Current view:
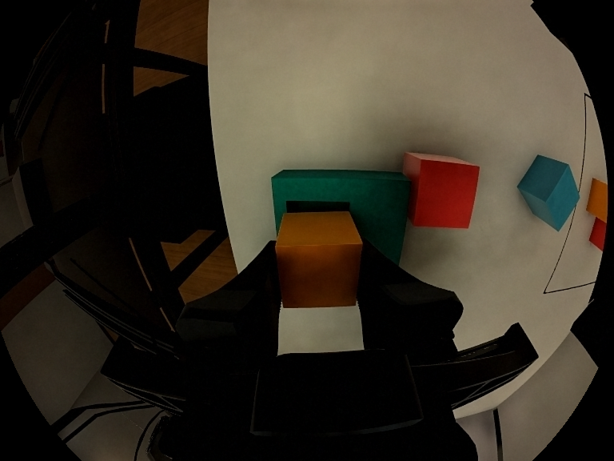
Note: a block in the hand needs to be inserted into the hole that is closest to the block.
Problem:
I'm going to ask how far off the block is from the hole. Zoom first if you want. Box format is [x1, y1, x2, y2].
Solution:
[260, 150, 400, 290]
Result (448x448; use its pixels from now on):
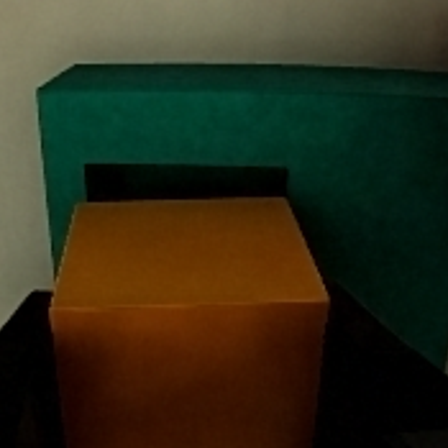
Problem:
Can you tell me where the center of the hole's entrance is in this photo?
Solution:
(186,258)
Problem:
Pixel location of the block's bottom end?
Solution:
(183,290)
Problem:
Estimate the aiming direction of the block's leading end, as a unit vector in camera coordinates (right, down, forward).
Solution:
[0.01, -0.45, 0.90]
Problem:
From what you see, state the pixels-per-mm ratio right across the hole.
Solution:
4.8
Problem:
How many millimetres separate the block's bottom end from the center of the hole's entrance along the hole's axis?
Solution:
7 mm
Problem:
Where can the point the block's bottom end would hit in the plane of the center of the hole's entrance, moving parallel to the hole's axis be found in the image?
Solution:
(188,274)
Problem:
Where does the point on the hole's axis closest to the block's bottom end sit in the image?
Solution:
(181,274)
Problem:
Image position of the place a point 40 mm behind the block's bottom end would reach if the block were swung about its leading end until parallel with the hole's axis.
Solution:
(148,413)
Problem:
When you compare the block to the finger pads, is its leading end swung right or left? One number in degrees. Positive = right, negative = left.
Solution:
+0.1
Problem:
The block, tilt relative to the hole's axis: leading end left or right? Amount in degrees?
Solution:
Left, 9.3 deg
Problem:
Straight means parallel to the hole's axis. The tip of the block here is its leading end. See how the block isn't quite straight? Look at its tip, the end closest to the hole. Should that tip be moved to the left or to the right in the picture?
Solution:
Right
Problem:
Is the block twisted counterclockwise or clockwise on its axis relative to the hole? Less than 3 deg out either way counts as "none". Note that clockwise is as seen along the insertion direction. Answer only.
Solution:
none
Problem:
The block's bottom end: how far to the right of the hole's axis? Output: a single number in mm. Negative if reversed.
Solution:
+1
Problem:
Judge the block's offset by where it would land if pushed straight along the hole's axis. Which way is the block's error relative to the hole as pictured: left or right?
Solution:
Right
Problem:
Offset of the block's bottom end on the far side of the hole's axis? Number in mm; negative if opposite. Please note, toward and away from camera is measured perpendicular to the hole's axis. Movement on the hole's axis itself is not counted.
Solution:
+4
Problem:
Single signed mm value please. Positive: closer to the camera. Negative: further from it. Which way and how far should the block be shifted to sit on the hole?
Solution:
4
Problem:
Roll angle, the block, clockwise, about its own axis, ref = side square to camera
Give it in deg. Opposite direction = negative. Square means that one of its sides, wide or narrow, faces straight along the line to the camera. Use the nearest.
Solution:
+2.3
